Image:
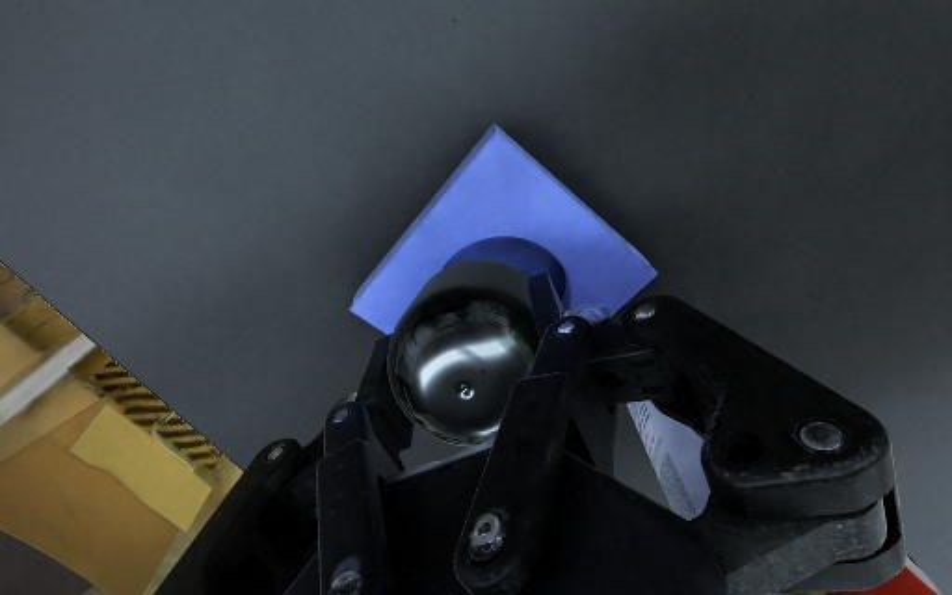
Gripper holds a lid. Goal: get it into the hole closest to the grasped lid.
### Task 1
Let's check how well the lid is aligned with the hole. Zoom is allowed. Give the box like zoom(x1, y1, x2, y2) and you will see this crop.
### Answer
zoom(340, 160, 730, 550)
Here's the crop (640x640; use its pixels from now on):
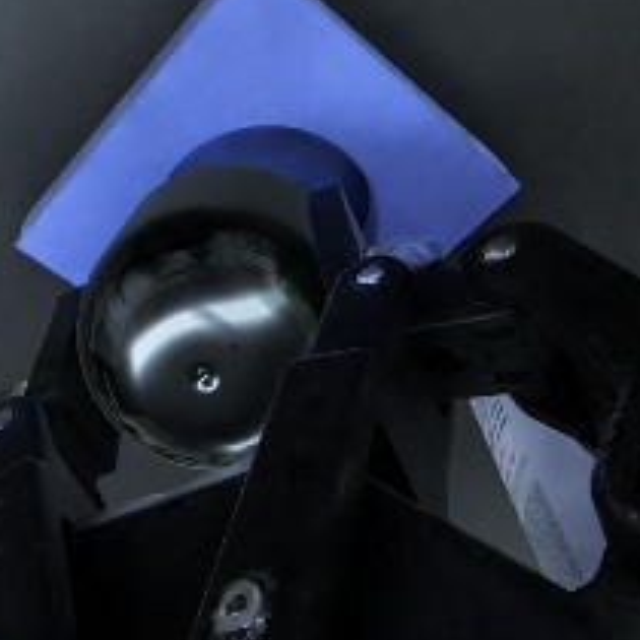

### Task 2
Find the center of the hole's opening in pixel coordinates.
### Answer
(265, 231)

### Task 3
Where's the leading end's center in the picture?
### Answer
(229, 275)

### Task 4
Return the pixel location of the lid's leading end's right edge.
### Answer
(344, 269)

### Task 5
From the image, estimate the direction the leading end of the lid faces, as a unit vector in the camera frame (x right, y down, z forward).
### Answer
[0.09, -0.27, 0.96]

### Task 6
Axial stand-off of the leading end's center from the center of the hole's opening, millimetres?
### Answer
11.4 mm

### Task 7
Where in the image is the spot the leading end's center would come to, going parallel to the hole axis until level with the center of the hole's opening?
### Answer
(228, 250)

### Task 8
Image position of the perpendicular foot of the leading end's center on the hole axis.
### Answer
(268, 255)

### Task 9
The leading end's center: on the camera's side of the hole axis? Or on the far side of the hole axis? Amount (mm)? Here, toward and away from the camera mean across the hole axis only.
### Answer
4.4 mm to the far side

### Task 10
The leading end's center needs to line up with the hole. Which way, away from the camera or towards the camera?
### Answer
towards

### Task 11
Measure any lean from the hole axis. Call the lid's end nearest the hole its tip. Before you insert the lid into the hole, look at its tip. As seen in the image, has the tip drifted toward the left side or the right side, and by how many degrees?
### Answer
The right side, 5 degrees

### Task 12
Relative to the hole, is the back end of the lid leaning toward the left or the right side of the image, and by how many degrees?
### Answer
Toward the left side, 5 degrees

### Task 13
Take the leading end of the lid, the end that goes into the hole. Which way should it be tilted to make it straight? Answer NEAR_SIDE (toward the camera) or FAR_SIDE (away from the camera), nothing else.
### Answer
NEAR_SIDE

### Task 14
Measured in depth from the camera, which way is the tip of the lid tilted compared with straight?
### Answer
Away from the camera

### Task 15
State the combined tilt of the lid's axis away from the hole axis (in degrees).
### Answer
14
